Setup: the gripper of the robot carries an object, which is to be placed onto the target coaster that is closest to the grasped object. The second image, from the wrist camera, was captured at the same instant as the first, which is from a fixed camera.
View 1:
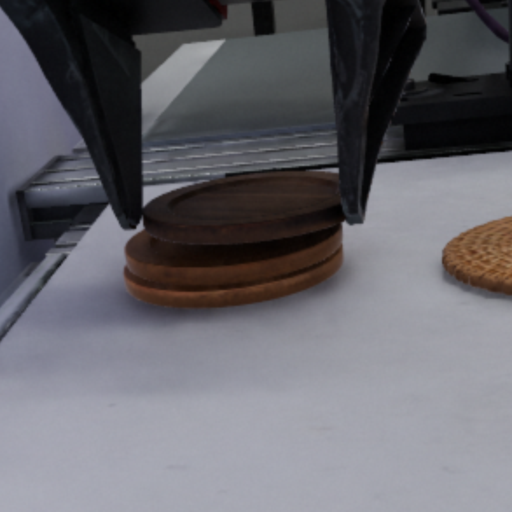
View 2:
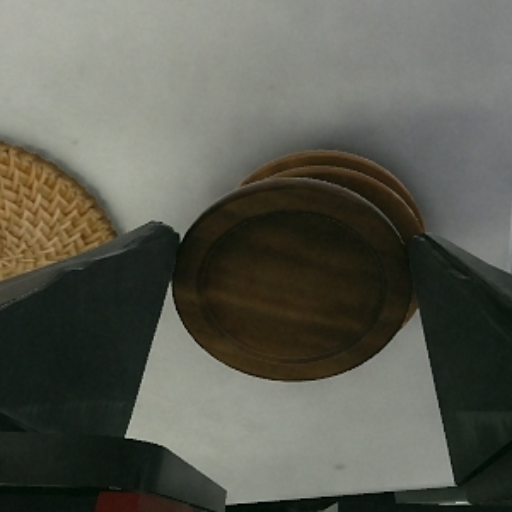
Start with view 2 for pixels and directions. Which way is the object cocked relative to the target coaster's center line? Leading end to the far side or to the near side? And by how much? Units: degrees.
near side, 1 deg
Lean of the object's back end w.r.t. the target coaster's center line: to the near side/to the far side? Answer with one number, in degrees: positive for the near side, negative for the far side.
-1
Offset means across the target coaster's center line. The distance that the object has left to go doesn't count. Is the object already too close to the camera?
Yes
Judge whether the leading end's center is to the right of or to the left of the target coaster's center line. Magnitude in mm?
left, 11.0 mm
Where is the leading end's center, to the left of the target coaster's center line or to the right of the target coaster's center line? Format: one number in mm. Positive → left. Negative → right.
11.0
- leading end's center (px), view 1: x=254, y=214
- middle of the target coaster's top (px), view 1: x=231, y=232
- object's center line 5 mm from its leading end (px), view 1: x=253, y=202
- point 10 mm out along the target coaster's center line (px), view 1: x=228, y=209
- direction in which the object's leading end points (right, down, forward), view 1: [0.12, 0.92, 0.37]
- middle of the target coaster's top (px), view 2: x=320, y=276
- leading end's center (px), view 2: x=292, y=283
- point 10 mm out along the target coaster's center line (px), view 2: x=321, y=290
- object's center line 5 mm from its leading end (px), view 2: x=292, y=291
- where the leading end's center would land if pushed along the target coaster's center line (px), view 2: x=293, y=272
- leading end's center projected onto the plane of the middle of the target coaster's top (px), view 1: x=256, y=232
